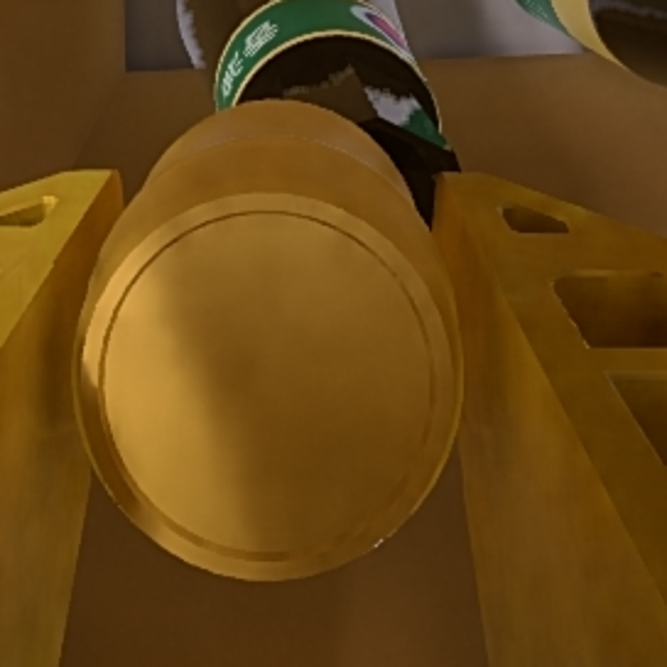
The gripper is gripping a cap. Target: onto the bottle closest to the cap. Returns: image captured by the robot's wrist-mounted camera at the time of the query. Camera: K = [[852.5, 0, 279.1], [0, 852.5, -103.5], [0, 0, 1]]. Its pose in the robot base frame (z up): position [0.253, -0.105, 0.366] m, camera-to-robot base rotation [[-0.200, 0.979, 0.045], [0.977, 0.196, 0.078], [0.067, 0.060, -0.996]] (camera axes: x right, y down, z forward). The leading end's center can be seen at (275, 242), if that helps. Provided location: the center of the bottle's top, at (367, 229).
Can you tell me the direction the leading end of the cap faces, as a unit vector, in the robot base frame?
[0.11, 0.11, -0.99]
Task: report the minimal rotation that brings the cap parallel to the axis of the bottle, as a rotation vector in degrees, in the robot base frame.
[-6, 7, 0]
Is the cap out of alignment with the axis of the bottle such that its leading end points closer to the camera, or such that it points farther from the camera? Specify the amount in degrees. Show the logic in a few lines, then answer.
If it were straight, the cap would be seen about 26° from end-on
It's seen about 18° from end-on
Its back end leans 26 - 18 = 8° closer to the camera, so its leading end points farther from the camera
Answer: Farther, 8°
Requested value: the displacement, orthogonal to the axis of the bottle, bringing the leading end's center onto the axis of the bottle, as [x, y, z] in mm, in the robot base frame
[-1.8, 11.6, 0.0]
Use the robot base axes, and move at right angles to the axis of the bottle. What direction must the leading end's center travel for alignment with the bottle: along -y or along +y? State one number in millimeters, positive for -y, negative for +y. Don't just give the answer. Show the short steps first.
Move right ≈ 11.2 mm, along [-0.44, 0.90, 0.00]
Move farther from the camera ≈ 3.5 mm, along [0.90, 0.44, 0.00]
y: 11.2 × 0.9 + 3.5 × 0.44 = 11.6 mm
Answer: -11.6
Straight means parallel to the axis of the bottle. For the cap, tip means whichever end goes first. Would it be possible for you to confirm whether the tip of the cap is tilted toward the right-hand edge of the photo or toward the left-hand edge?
It is tilted toward the right-hand edge.
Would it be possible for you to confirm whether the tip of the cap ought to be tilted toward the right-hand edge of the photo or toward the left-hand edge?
It ought to be tilted toward the left-hand edge.
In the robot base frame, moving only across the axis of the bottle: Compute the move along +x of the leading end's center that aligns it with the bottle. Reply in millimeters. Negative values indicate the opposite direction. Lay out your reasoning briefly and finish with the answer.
Move right ≈ 11.2 mm, along [-0.44, 0.90, 0.00]
Move farther from the camera ≈ 3.5 mm, along [0.90, 0.44, 0.00]
x: 11.2 × -0.44 + 3.5 × 0.9 = -1.8 mm
Answer: -1.8
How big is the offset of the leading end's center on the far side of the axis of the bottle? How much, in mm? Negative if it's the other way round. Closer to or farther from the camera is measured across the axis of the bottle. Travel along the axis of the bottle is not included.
-3.5
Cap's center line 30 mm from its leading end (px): (267, 360)
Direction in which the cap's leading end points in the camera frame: [0.02, 0.07, 1.00]
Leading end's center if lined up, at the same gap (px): (373, 244)
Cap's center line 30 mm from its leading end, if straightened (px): (298, 408)
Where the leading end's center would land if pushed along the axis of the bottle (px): (273, 227)
